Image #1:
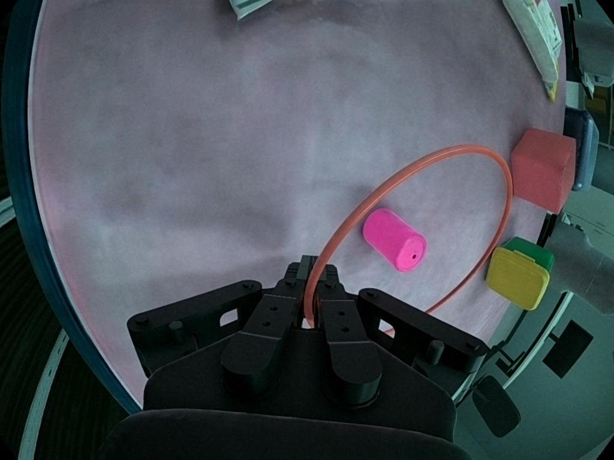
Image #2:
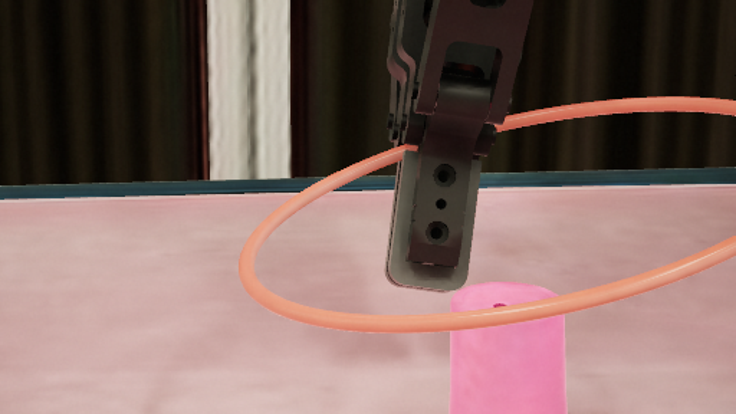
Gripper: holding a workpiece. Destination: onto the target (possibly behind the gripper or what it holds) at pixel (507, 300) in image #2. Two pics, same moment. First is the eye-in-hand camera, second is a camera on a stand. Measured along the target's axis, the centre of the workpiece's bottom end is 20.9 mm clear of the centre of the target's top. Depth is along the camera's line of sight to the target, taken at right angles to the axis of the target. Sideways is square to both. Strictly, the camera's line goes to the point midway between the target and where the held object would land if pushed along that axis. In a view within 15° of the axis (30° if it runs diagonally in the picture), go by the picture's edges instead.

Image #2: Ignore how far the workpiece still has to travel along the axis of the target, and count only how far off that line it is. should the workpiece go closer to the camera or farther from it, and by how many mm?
closer to the camera, 9.8 mm
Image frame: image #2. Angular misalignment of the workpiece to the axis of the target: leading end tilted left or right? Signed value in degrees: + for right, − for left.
+13
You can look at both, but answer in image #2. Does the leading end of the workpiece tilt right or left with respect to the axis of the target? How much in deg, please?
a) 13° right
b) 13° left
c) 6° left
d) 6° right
a
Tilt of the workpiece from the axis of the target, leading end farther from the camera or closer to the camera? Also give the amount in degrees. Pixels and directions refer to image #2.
Farther, 3°
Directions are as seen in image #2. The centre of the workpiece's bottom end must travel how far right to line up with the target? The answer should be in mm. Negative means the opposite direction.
-3.9
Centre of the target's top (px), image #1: x=411, y=254
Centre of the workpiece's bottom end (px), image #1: x=425, y=264
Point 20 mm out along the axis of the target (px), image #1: x=432, y=269
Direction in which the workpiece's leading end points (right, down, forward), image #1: [-0.31, -0.60, 0.74]
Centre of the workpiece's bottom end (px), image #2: x=526, y=207
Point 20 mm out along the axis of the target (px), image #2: x=509, y=222
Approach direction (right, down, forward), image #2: [-0.01, 0.96, 0.29]
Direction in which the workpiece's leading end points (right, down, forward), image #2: [0.23, 0.93, 0.30]
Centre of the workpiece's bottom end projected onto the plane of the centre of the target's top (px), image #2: x=523, y=287
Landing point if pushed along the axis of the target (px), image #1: x=403, y=248
